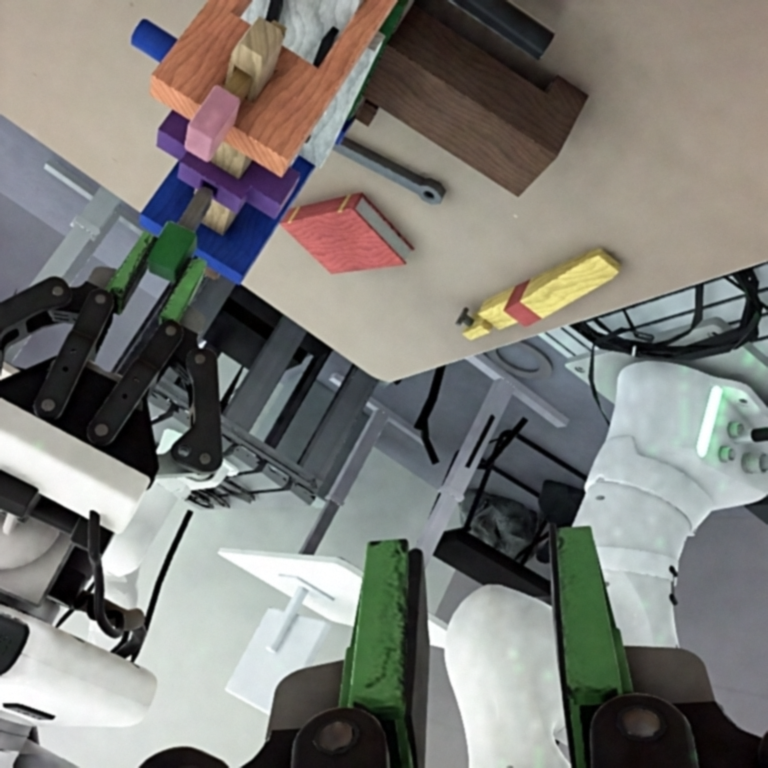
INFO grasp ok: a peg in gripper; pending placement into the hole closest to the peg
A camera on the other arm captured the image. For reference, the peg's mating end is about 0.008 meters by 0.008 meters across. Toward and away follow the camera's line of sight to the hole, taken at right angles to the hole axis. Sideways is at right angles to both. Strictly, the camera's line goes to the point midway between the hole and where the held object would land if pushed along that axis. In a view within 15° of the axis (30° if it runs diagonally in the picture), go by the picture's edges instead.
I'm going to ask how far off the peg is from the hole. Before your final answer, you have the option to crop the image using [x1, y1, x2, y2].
[150, 140, 250, 240]
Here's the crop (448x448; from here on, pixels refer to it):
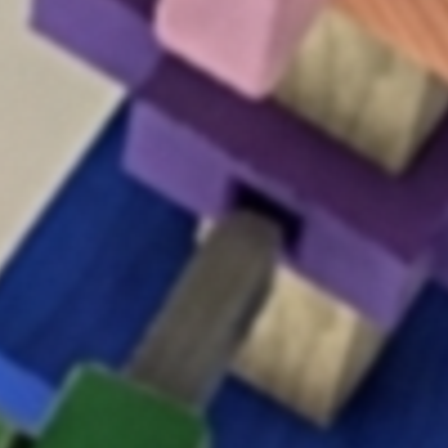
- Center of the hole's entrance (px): (264, 216)
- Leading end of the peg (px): (260, 227)
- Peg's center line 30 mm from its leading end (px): (140, 432)
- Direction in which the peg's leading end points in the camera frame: [0.37, -0.84, 0.39]
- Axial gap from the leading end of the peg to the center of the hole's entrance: 3 mm
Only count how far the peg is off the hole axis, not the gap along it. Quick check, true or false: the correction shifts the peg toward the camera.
False
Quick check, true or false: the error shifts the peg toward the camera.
True
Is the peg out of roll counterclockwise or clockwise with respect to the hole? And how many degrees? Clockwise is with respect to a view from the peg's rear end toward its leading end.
Hard to tell from this view: somewhere between 5 degrees clockwise and 24 degrees counterclockwise. I'd look again from closer, or from another side.
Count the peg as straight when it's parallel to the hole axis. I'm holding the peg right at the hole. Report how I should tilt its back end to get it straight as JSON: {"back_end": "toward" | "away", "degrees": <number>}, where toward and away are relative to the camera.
{"back_end": "away", "degrees": 4}
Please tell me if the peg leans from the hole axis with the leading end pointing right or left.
Left
